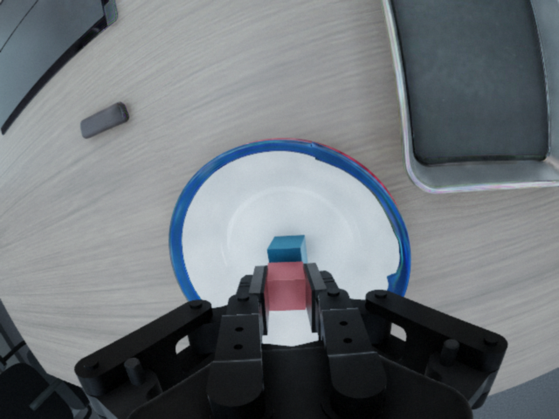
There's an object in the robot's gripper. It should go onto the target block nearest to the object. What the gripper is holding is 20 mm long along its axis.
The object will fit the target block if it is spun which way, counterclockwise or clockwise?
counterclockwise

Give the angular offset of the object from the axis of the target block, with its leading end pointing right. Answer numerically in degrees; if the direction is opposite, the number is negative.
-11

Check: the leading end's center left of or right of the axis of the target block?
right

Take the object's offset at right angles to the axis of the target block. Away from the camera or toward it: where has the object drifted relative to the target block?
Away from it

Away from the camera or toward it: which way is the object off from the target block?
away

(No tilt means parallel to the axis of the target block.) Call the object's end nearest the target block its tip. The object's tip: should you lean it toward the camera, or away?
toward

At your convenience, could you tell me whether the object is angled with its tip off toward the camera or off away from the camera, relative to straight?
Away
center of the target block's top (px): (285, 264)
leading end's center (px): (285, 276)
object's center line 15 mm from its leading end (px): (286, 290)
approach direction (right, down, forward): [0.21, -0.30, 0.93]
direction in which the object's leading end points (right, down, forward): [-0.01, -0.29, 0.96]
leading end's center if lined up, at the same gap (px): (284, 267)
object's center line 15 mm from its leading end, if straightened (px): (280, 290)
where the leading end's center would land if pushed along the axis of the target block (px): (287, 273)
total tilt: 12°
